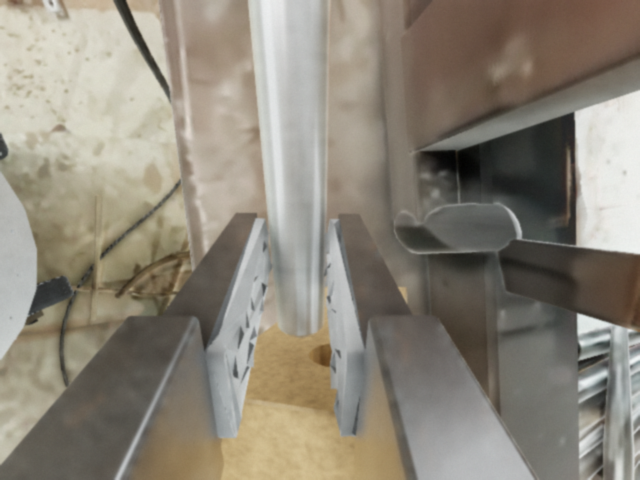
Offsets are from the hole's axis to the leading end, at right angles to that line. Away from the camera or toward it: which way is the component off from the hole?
toward
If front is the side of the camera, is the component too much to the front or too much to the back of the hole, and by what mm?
Too much to the front, 5.3 mm.
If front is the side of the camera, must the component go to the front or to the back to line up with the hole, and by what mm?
To the back, 5.3 mm.
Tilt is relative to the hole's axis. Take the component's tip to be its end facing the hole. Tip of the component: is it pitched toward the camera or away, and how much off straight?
Away, 14°
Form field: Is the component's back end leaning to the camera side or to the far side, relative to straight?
The back end leans 14° to the camera side.
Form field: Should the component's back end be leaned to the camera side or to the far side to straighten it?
The back end should be leaned 14° to the far side.
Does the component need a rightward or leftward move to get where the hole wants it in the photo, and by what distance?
Rightward, 9.2 mm
